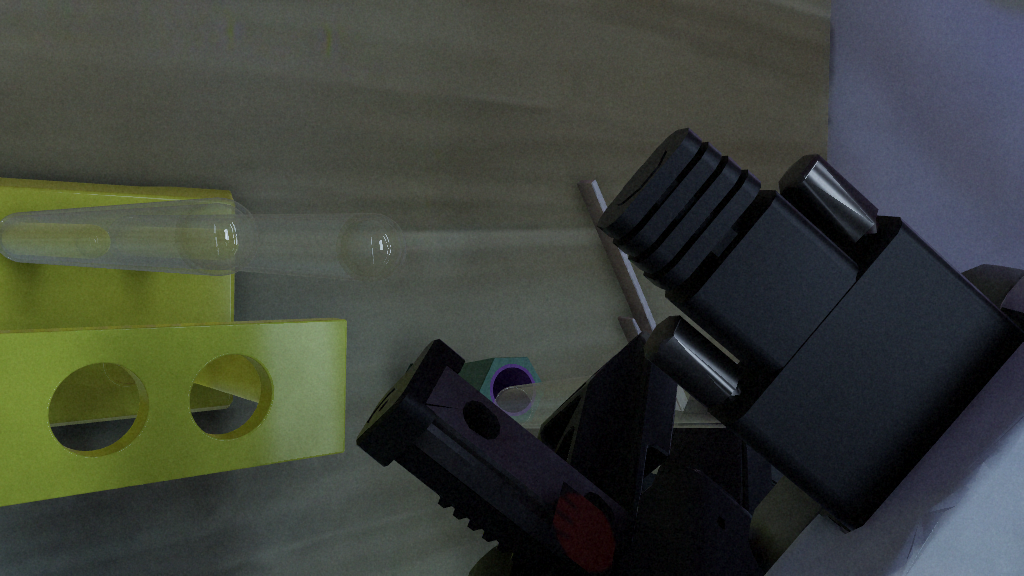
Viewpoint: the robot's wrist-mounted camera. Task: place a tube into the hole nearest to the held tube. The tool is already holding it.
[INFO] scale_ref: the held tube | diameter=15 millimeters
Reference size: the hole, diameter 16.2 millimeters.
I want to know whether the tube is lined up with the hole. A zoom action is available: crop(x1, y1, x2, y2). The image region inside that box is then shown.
crop(450, 320, 620, 490)
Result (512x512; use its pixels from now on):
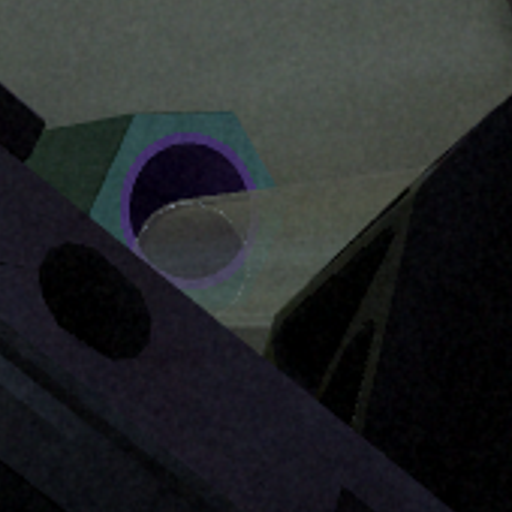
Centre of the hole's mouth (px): [190, 210]
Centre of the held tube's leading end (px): [192, 262]
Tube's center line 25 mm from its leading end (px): [257, 258]
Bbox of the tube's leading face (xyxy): [130, 199, 252, 327]
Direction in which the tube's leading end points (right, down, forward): [-0.28, 0.15, 0.95]
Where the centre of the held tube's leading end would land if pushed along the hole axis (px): [182, 263]
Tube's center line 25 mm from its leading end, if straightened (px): [296, 255]
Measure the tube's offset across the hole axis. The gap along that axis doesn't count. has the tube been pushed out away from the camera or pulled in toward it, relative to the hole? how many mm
pulled in toward the camera, 1.7 mm
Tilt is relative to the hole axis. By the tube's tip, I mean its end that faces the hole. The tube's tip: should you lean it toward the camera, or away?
toward
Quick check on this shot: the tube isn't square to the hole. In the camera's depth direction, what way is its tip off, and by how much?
Away from the camera, 11°
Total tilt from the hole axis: 11°
